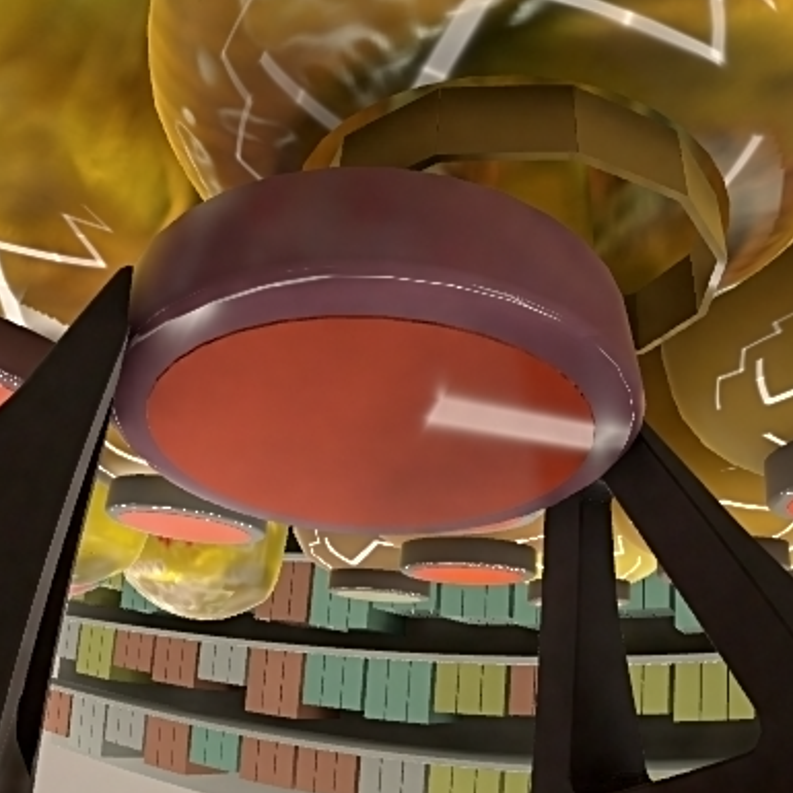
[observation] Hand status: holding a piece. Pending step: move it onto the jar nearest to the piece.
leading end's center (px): [374, 356]
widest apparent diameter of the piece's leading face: 504 px
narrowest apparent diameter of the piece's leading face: 294 px
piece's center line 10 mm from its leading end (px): [371, 417]
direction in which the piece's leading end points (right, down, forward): [0.00, -0.85, 0.53]
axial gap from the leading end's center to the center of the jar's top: 11.6 mm
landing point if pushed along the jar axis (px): [381, 286]
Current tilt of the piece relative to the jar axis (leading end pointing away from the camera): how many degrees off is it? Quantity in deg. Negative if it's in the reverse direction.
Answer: +8.2
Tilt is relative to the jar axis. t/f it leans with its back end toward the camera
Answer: true
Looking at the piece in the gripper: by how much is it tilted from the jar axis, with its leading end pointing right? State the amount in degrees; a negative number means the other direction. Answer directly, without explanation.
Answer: -3.5
